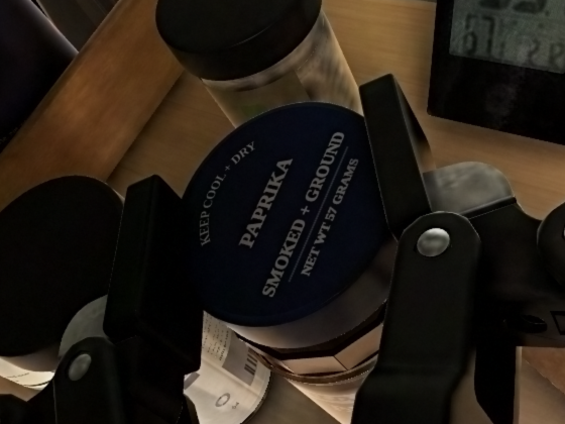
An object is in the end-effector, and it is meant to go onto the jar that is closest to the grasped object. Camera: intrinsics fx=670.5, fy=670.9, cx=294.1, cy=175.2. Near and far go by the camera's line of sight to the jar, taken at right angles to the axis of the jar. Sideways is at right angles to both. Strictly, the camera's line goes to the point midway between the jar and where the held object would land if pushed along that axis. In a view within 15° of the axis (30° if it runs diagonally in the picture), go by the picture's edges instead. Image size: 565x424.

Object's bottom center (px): [304, 232]
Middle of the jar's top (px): [308, 260]
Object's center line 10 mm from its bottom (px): [283, 211]
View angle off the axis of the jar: 31.5 deg
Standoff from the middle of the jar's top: 0.0058 m
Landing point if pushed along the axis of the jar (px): [313, 243]
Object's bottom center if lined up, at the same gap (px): [299, 249]
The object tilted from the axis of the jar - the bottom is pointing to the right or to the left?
Right
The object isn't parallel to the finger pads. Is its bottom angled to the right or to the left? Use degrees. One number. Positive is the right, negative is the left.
-0.1
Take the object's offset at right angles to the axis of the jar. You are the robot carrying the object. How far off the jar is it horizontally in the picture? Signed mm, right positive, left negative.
+3.0 mm
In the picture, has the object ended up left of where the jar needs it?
No
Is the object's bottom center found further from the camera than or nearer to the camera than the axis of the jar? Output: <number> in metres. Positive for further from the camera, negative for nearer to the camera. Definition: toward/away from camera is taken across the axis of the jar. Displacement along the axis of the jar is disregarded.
0.0026
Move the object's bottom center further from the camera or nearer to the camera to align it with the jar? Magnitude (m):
Nearer, 0.0026 m
